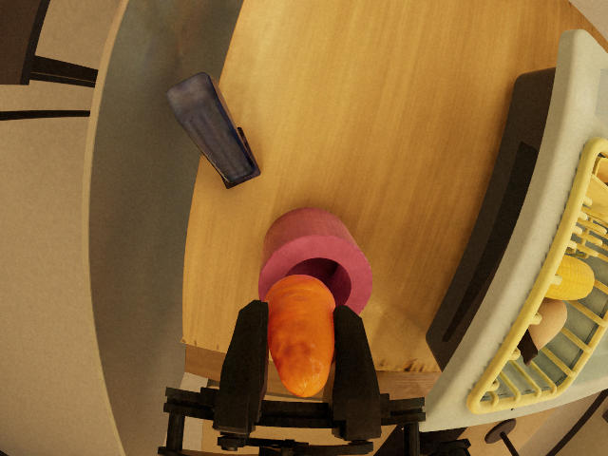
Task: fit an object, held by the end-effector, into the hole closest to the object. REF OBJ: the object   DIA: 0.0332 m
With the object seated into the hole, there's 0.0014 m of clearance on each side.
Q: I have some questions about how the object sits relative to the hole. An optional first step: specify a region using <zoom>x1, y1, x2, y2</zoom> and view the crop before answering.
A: <zoom>170, 180, 440, 450</zoom>
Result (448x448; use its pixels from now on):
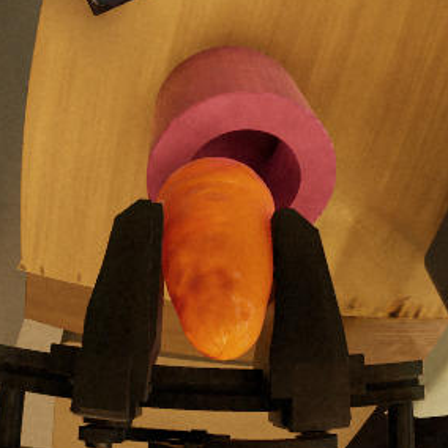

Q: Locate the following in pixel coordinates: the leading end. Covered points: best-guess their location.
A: (213, 205)

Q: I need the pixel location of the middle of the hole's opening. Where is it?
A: (243, 182)

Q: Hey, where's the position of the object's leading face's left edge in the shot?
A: (159, 213)

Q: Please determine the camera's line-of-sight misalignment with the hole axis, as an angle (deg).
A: 31.0°

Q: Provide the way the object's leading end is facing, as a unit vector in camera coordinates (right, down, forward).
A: [-0.05, -0.25, 0.97]

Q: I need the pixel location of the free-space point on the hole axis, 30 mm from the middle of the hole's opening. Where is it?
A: (257, 240)

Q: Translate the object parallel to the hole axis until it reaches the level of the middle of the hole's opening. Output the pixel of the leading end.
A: (211, 185)

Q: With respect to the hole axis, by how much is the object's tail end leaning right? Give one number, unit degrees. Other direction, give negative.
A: -1.1

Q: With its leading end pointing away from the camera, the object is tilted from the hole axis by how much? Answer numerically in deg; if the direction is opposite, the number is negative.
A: 4.5

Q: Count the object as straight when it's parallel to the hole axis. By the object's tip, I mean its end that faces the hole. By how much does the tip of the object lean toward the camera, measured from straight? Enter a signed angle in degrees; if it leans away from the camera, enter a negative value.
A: -4.5°

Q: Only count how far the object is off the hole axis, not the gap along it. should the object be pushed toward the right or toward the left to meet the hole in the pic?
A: toward the right

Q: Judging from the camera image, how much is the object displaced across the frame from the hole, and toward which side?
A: 9.8 mm toward the left

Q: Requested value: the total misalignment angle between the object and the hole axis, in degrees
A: 4.6°
